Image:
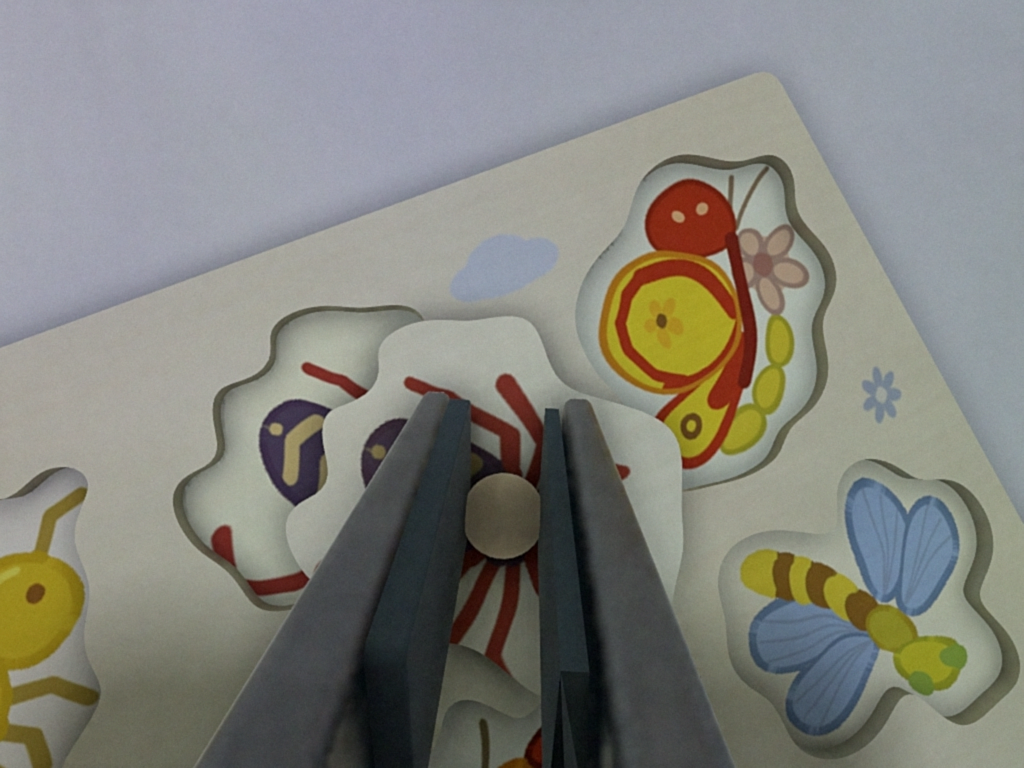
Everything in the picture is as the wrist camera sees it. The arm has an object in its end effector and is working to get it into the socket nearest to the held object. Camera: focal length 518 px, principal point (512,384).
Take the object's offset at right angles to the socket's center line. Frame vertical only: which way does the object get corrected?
Toward the top
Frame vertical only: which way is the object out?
Toward the bottom
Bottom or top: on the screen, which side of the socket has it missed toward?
bottom
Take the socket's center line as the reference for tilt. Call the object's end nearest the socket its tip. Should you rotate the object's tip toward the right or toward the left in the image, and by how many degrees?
Toward the left, 8°
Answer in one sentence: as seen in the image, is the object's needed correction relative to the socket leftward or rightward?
Its needed correction is leftward.
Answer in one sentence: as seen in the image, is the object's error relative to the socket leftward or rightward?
Its error is rightward.
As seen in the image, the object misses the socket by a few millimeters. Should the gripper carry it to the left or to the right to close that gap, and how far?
To the left, 20.0 mm
